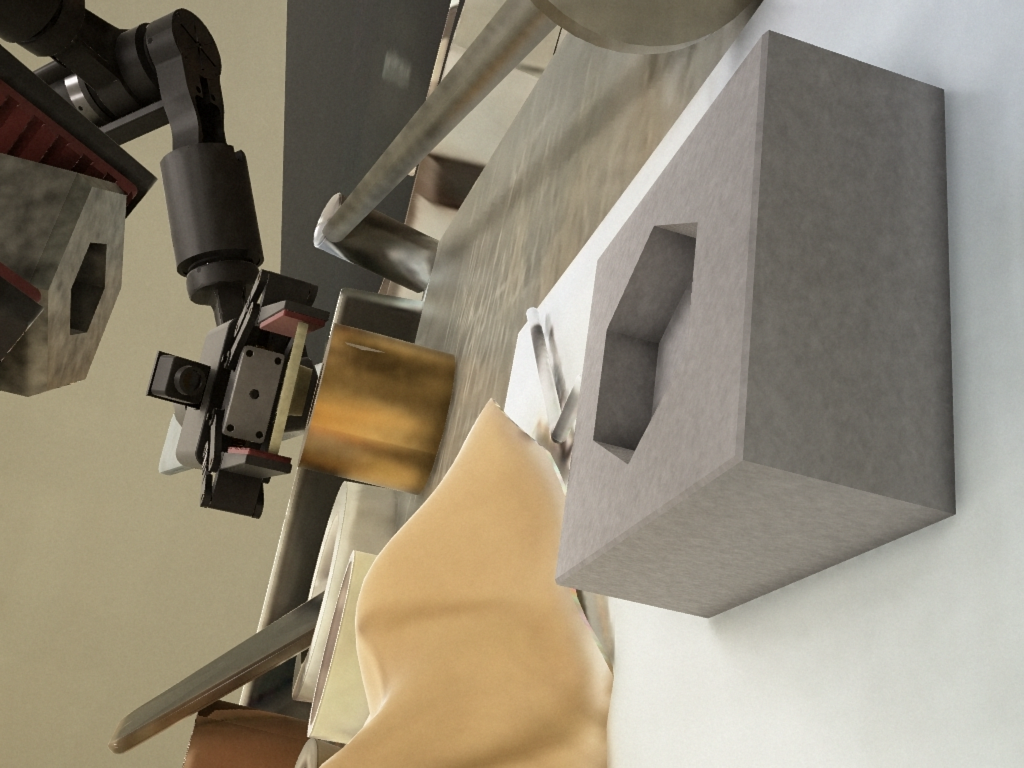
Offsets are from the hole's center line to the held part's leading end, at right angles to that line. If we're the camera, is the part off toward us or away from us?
away from us
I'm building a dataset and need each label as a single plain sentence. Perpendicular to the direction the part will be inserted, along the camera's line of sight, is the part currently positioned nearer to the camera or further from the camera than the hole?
It is positioned further from the camera.
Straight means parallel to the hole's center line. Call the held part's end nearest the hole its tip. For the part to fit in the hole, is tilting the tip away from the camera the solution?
Yes
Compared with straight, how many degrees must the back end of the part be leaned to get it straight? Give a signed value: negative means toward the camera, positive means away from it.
-6°
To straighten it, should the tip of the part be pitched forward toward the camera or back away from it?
The tip should be pitched back away from the camera.
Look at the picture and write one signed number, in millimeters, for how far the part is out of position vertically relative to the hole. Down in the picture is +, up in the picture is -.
+13.3 mm
